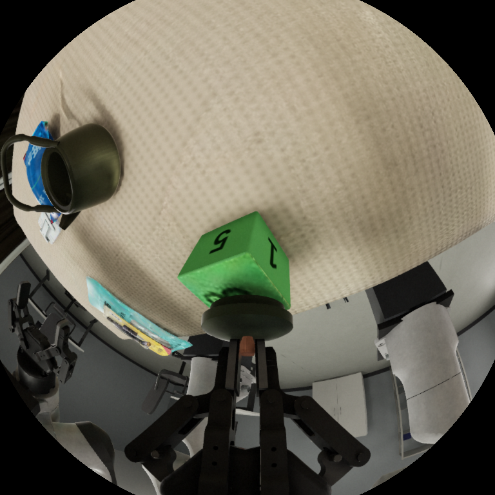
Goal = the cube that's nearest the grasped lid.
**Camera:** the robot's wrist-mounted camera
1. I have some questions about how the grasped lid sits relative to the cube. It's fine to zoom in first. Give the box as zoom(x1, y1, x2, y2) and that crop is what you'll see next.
zoom(120, 140, 400, 420)
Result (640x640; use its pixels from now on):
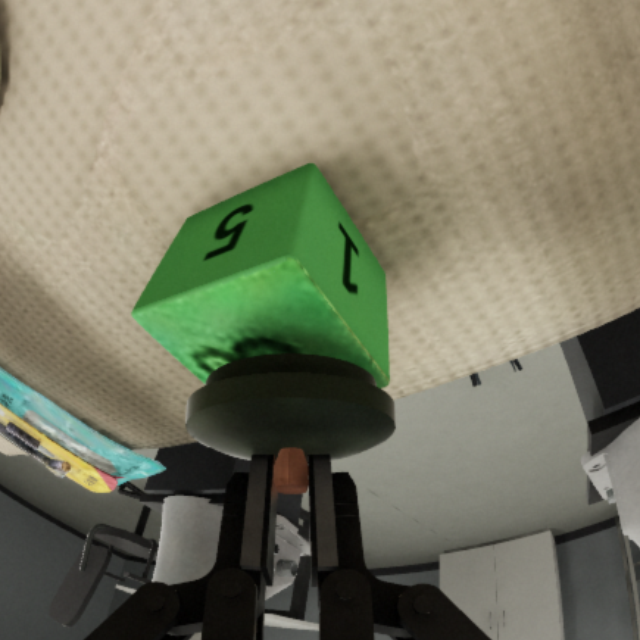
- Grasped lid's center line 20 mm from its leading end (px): (290, 451)
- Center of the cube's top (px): (258, 355)
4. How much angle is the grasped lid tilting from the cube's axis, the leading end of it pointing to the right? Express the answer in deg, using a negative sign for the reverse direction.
-9
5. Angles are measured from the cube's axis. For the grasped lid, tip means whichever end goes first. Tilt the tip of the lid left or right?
Right
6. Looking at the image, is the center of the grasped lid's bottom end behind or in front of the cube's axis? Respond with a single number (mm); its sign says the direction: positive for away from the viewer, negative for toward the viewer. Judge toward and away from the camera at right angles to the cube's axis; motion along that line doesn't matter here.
1.3
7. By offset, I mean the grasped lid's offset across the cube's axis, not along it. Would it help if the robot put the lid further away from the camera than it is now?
No
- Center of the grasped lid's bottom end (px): (290, 393)
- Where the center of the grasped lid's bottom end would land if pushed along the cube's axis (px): (295, 365)
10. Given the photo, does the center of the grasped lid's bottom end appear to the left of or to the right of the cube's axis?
Right
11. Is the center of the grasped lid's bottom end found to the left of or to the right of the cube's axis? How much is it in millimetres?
13.2 mm right
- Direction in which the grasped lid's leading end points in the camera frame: [0.00, -0.73, 0.68]
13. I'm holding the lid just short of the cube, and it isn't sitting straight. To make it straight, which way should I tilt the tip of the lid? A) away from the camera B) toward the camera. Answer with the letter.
A
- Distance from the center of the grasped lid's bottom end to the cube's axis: 13.2 mm
